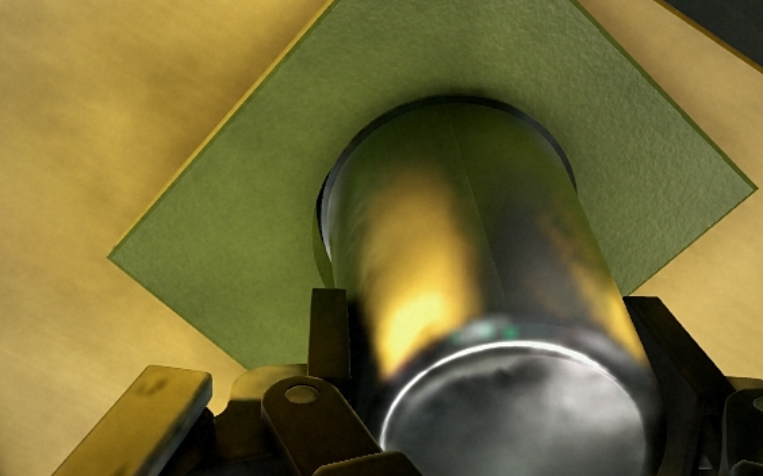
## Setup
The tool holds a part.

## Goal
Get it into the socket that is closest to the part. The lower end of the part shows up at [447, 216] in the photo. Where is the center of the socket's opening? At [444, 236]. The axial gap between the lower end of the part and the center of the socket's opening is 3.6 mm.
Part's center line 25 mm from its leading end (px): [460, 262]
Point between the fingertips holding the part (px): [477, 328]
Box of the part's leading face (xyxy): [321, 93, 576, 322]
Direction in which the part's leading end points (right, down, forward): [0.03, -0.46, 0.89]
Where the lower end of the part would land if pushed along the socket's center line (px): [446, 211]

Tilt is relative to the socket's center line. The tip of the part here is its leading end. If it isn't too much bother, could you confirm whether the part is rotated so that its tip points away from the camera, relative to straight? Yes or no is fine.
No

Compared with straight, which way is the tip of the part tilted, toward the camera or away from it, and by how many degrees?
Toward the camera, 5°

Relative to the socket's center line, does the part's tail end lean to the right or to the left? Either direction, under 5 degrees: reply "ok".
ok

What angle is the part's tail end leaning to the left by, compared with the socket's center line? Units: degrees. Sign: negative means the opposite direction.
0

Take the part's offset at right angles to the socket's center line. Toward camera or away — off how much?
7 mm toward the camera.

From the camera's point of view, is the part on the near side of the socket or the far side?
The near side.
